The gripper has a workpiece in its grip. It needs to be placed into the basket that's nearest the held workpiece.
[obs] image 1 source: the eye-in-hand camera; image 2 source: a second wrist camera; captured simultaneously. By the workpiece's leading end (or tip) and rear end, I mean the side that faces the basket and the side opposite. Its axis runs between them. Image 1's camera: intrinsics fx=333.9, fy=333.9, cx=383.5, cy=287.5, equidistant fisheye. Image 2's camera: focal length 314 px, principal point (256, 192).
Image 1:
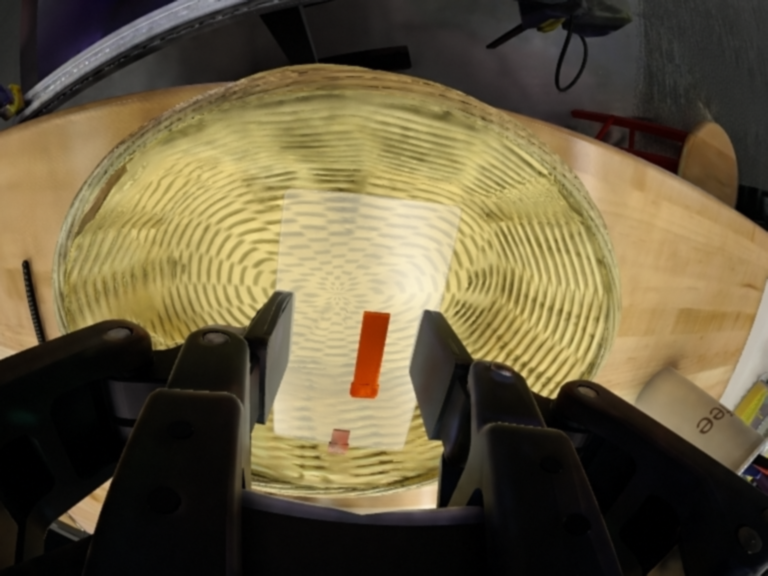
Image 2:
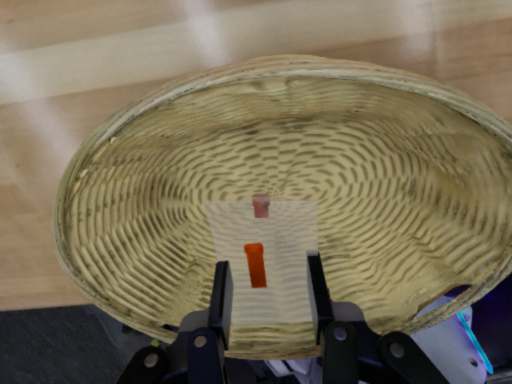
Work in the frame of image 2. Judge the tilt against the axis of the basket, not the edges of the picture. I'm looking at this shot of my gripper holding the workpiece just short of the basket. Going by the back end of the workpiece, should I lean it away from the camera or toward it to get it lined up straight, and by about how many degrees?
Toward the camera, 5°
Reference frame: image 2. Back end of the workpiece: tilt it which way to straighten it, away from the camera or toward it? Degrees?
Toward the camera, 5°
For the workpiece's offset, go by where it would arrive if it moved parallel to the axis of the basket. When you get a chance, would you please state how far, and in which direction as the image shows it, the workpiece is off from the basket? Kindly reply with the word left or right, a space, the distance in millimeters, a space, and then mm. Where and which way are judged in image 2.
left 4 mm
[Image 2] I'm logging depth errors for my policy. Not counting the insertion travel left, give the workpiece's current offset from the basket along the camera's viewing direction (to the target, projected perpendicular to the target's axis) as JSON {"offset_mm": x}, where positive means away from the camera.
{"offset_mm": 12}
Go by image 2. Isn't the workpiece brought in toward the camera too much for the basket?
No
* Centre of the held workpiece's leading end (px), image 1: (352, 341)
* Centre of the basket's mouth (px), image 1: (334, 362)
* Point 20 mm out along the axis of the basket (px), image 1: (332, 402)
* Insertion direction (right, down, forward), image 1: [-0.10, -0.39, 0.91]
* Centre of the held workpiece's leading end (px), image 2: (268, 269)
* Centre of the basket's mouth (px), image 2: (276, 246)
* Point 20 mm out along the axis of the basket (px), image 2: (276, 275)
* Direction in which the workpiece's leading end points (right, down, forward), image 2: [0.04, -0.56, 0.83]
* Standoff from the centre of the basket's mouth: 4 mm
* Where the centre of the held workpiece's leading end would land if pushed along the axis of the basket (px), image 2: (268, 264)
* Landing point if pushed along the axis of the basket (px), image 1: (352, 334)
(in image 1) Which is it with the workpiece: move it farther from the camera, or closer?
Move it farther from the camera, 11 mm.
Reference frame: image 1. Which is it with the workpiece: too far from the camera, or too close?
Too close to the camera, 11 mm.
